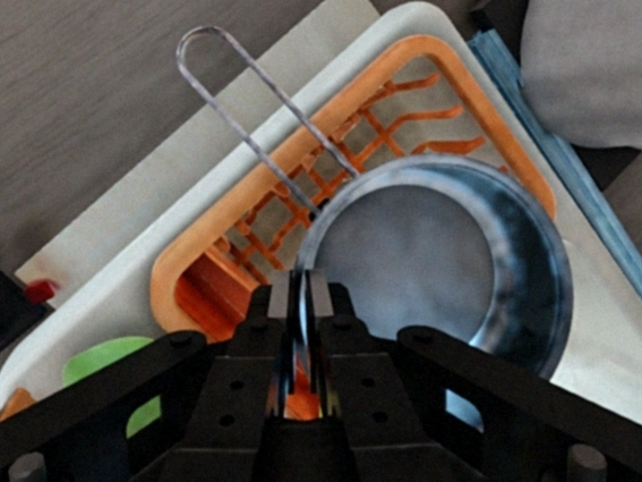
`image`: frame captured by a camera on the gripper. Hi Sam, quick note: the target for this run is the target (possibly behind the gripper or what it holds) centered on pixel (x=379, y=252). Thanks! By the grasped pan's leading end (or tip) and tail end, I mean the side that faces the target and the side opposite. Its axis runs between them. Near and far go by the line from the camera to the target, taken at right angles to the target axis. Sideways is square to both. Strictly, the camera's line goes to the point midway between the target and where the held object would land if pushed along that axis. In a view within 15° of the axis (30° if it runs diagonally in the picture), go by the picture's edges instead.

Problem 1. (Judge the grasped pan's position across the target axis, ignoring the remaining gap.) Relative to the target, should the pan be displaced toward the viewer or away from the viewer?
Toward the viewer

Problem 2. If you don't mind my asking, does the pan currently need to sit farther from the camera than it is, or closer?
closer

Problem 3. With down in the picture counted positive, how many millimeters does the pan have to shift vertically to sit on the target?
-2.3 mm

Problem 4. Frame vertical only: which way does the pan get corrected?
Toward the top

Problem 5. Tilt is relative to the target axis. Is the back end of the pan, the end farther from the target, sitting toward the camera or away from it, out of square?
Toward the camera

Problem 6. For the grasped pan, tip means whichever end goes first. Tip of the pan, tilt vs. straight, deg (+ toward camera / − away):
-11°

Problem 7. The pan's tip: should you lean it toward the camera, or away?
toward
